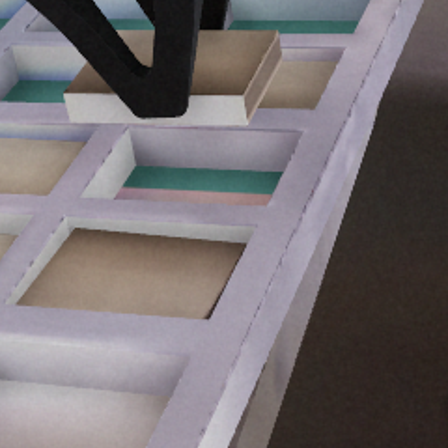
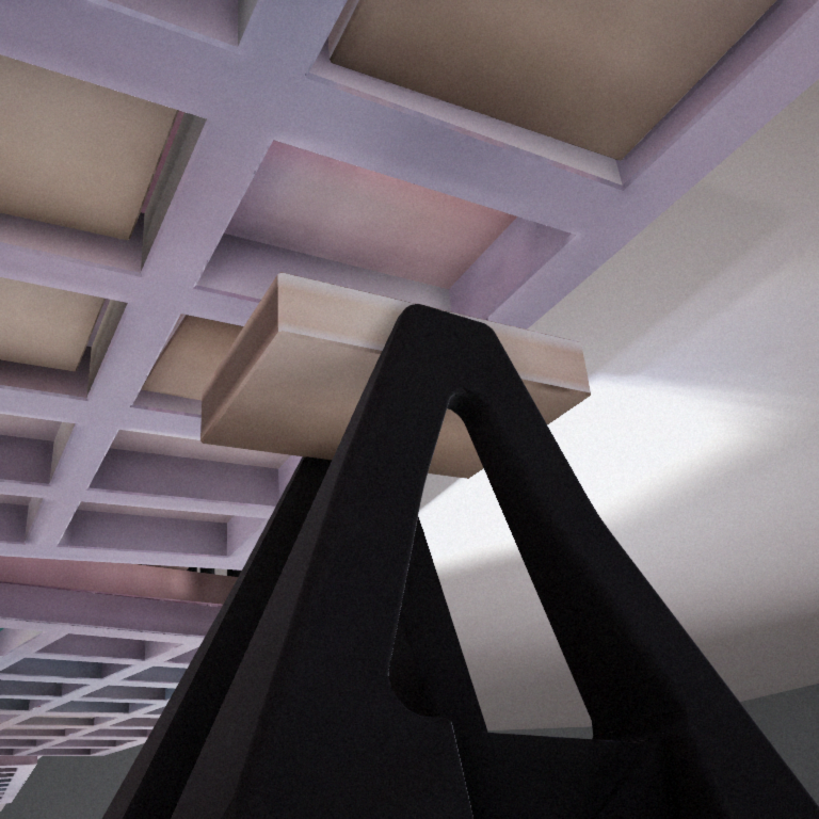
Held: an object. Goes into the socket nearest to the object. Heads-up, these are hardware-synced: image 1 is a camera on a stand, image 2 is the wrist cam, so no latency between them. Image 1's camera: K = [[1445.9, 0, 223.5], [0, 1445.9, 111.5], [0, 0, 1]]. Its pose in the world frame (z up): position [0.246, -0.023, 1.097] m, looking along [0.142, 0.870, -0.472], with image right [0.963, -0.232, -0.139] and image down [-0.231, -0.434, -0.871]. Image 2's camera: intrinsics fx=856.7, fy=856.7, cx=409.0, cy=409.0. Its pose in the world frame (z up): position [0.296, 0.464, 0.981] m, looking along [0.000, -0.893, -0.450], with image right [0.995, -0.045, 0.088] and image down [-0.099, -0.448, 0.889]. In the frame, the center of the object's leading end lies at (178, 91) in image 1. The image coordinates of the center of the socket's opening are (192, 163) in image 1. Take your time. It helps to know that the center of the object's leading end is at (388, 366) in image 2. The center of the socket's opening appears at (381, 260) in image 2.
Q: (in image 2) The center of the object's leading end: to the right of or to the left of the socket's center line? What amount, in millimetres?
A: 0.3 mm left

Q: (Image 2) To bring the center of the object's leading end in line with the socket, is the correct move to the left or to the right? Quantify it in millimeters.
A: 0.3 mm right

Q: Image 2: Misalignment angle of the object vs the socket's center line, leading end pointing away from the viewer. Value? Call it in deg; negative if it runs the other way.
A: -1

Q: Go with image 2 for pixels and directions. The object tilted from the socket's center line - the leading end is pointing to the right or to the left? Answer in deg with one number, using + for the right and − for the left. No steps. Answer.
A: 1

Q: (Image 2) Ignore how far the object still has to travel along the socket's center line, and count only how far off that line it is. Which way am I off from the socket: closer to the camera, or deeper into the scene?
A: Closer to the camera.

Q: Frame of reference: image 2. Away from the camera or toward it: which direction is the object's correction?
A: Away from the camera.

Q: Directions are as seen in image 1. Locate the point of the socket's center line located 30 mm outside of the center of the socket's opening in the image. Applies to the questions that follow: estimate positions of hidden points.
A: (176, 72)

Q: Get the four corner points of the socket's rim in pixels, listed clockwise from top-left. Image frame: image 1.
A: (127, 126), (304, 132), (266, 206), (77, 196)

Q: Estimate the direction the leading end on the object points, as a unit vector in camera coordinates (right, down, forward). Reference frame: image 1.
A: [0.15, 0.86, 0.48]

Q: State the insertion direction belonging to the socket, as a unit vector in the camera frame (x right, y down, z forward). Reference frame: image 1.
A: [0.14, 0.87, 0.47]

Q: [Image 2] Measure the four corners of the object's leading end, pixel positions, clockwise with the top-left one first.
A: (279, 269), (583, 341), (464, 432), (201, 390)

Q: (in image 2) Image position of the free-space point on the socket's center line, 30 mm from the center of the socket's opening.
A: (394, 408)

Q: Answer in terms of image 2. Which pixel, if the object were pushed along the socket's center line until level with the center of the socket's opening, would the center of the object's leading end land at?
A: (378, 254)

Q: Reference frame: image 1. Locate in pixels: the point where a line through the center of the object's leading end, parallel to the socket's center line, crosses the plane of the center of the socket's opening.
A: (190, 160)

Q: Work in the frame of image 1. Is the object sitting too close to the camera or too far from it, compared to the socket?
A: Too far

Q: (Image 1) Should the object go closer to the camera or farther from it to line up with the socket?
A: Closer

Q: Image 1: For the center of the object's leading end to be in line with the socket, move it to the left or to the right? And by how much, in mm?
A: 0.6 mm right
